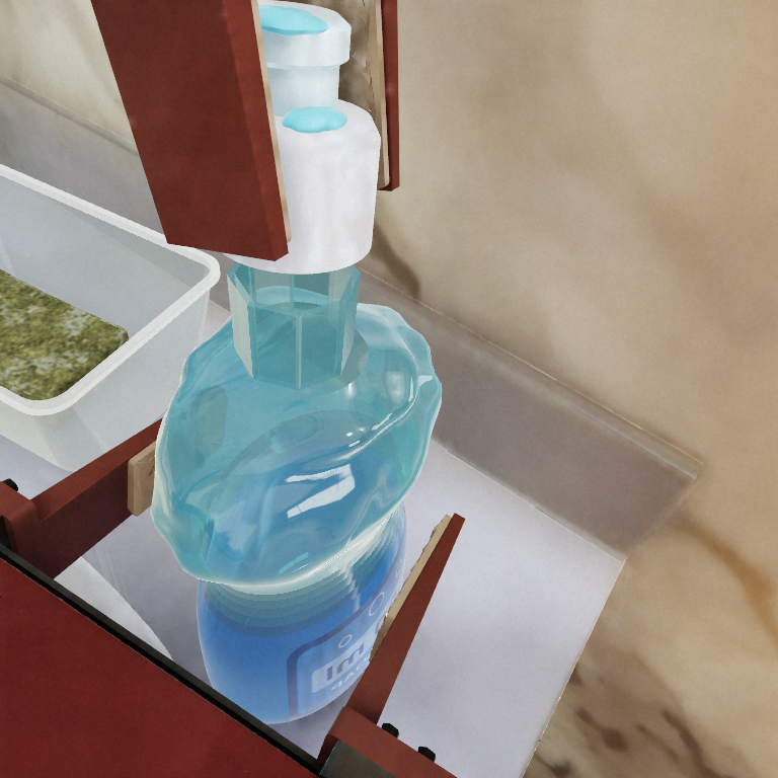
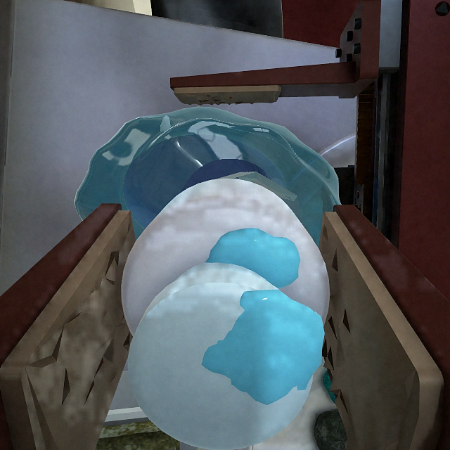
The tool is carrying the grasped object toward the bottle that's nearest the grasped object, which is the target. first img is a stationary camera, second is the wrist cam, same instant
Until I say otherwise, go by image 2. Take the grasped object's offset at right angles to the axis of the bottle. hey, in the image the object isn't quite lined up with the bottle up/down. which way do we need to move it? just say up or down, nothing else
up
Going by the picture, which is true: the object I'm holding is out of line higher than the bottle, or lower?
lower
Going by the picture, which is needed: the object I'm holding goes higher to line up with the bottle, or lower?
higher
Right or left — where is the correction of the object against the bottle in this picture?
Right
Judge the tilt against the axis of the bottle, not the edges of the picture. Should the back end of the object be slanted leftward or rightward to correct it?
It should be slanted rightward.
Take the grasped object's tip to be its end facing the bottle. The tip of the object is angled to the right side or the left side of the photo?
It is angled to the right side.
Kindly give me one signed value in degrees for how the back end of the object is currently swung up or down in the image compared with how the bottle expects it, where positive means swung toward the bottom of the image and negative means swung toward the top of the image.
+5°
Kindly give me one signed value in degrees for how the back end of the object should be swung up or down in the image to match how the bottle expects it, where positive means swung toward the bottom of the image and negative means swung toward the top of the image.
-5°
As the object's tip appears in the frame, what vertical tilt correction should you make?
Tip tilted down
